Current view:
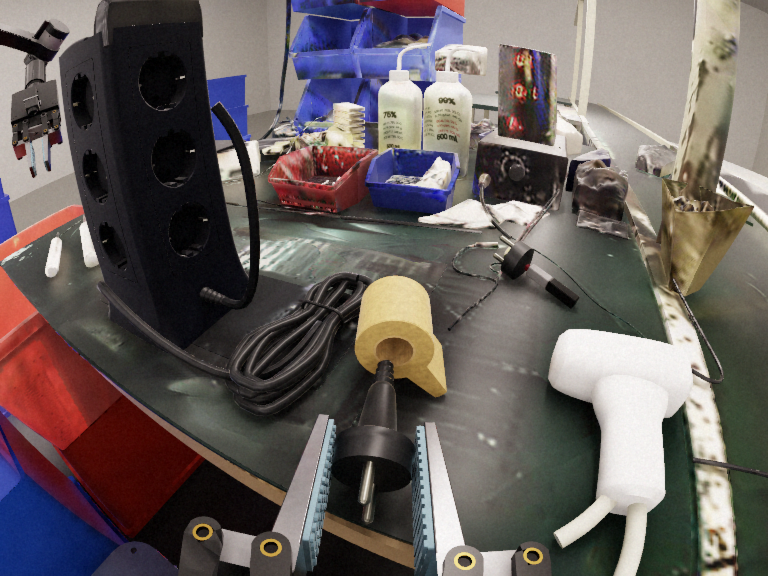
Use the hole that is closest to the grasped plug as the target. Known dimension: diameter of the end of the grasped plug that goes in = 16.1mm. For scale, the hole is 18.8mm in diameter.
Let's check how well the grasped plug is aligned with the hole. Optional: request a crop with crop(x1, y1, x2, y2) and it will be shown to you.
crop(300, 280, 460, 440)
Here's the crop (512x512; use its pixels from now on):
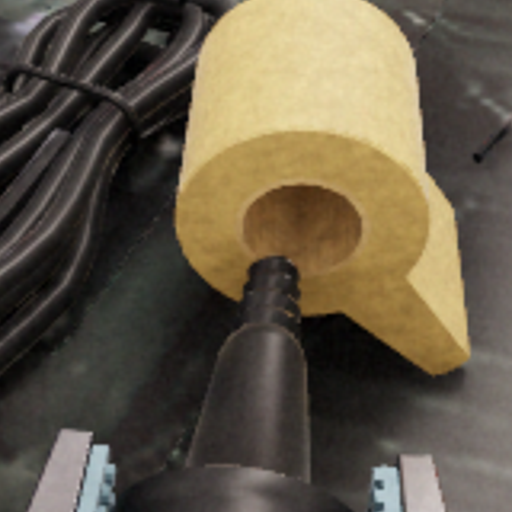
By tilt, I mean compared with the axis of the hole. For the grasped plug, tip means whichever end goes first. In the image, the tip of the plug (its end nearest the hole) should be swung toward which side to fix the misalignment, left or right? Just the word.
left
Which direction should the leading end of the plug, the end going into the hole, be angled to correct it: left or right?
left
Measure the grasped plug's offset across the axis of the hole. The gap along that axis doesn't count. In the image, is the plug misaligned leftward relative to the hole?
Yes
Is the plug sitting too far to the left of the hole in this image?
Yes
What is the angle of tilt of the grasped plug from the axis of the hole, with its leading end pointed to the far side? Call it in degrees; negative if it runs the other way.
-0.9
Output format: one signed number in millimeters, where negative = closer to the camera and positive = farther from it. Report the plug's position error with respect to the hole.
5.7
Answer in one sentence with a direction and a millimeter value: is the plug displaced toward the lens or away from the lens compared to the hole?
It is displaced 5.7 mm away from the lens.
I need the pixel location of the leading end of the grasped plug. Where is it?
(275, 262)
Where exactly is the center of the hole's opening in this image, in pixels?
(302, 229)
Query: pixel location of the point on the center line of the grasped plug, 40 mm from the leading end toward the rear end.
(248, 466)
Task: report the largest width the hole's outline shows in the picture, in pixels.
121 px
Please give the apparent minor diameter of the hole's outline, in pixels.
88 px
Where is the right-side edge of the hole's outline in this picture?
(362, 231)
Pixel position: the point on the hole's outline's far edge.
(300, 272)
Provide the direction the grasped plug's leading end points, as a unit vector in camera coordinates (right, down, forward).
[0.10, -0.56, 0.83]
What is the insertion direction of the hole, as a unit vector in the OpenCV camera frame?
[0.04, -0.55, 0.84]
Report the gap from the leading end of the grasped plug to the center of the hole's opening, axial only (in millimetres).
1.9 mm
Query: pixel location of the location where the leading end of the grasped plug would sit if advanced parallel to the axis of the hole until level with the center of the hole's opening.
(275, 254)
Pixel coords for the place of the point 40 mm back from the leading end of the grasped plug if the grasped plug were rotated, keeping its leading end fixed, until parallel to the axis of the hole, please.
(264, 465)
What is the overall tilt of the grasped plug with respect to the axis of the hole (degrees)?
3.3°
